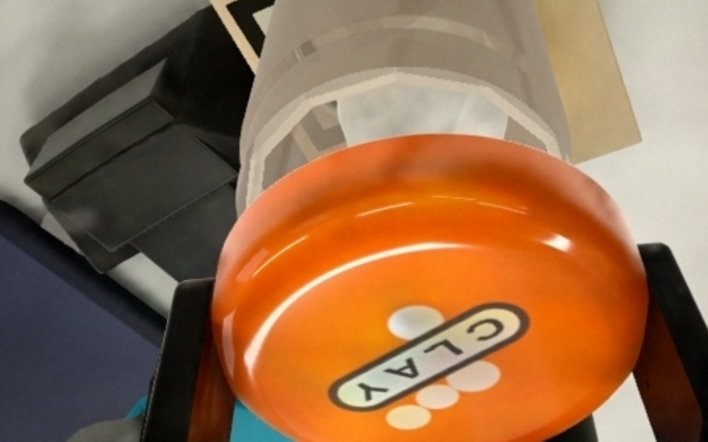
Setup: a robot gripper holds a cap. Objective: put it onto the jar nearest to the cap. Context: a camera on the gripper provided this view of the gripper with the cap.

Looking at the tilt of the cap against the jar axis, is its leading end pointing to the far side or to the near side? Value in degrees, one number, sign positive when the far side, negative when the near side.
-6
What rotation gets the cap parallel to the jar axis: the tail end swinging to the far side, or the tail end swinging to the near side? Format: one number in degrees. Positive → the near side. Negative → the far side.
6
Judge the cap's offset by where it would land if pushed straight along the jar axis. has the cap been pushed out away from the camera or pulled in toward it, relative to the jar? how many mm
pulled in toward the camera, 2.4 mm
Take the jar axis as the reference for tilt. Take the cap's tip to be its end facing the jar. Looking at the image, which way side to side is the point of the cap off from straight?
Left
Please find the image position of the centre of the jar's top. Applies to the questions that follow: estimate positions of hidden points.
[408, 216]
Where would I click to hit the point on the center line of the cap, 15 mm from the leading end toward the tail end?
[433, 361]
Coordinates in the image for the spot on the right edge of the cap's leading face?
[634, 279]
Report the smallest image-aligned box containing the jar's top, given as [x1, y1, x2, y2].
[245, 76, 570, 329]
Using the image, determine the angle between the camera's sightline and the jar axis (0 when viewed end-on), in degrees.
39°
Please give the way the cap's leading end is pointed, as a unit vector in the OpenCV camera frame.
[-0.05, -0.68, 0.73]
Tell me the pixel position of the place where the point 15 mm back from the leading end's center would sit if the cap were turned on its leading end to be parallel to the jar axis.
[430, 355]
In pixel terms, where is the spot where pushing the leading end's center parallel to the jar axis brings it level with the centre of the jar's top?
[424, 206]
